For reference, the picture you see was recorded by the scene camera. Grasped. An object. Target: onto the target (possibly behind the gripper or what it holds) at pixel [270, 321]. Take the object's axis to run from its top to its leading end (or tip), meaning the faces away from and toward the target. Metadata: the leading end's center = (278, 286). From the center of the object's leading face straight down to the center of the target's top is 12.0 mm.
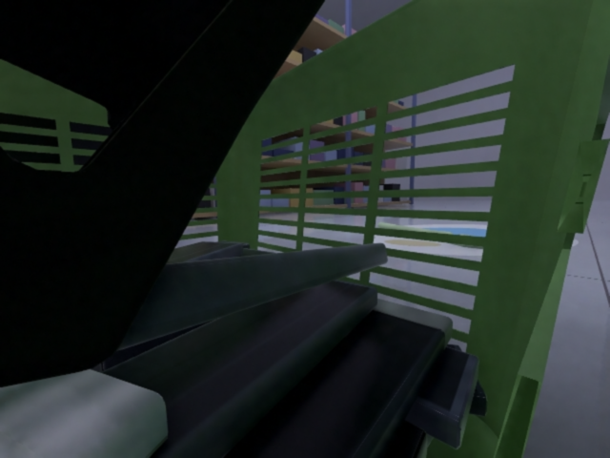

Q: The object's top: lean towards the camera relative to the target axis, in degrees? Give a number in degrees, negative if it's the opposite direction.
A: -14

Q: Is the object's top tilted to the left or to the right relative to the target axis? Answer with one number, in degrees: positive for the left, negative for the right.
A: 5

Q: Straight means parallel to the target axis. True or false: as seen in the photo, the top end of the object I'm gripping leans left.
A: True

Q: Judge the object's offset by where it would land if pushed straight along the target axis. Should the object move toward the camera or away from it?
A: away

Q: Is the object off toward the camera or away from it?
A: toward

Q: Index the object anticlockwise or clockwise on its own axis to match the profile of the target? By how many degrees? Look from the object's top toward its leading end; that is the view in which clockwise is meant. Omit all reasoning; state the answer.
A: Clockwise, 2 deg

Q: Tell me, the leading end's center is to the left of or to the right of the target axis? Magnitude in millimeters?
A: Right, 3 mm

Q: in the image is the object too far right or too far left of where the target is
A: too far right

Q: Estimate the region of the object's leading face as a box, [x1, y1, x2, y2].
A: [4, 263, 388, 370]

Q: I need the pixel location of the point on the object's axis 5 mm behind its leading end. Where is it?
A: (276, 267)

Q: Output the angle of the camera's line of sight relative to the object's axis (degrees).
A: 85 deg

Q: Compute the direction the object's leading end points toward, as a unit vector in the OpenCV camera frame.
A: [0.14, 0.98, -0.11]

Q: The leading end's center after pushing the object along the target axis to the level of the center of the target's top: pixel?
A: (279, 329)
